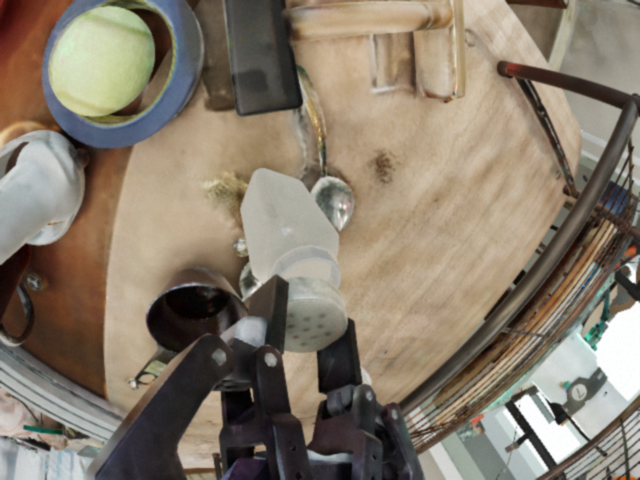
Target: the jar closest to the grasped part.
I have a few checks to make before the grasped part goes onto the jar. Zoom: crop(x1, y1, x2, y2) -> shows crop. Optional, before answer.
crop(240, 230, 380, 370)
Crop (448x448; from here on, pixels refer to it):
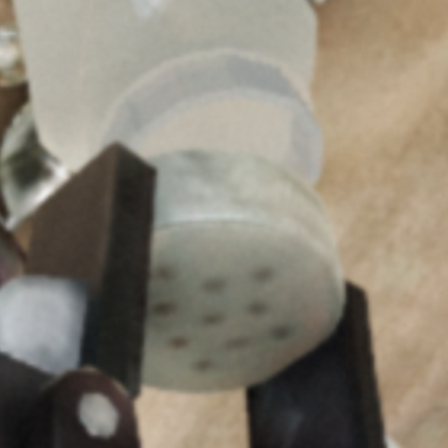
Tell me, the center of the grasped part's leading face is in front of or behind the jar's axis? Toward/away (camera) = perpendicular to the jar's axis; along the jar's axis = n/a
behind
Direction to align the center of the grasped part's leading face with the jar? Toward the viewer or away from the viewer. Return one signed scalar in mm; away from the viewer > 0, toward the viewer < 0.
-6.2
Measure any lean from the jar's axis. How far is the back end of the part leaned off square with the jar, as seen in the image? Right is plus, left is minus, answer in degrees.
-12°
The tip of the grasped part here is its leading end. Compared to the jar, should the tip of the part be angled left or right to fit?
Left.
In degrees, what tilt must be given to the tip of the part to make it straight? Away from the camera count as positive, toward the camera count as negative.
-4°
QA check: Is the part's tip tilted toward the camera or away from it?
The tip is tilted 4° away from the camera.
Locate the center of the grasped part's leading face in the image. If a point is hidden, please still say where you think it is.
(201, 241)
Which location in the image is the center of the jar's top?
(220, 178)
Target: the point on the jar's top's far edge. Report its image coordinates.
(246, 246)
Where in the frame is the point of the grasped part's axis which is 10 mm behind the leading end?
(205, 288)
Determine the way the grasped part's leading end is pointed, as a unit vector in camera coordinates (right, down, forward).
[-0.10, -0.55, 0.83]
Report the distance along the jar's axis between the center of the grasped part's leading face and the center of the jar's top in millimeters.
5.4 mm
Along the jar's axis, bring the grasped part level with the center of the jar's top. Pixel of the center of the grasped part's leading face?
(192, 218)
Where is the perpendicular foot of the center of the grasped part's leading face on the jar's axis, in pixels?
(230, 201)
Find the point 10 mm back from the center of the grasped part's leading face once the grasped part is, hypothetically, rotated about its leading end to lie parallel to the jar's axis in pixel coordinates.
(219, 287)
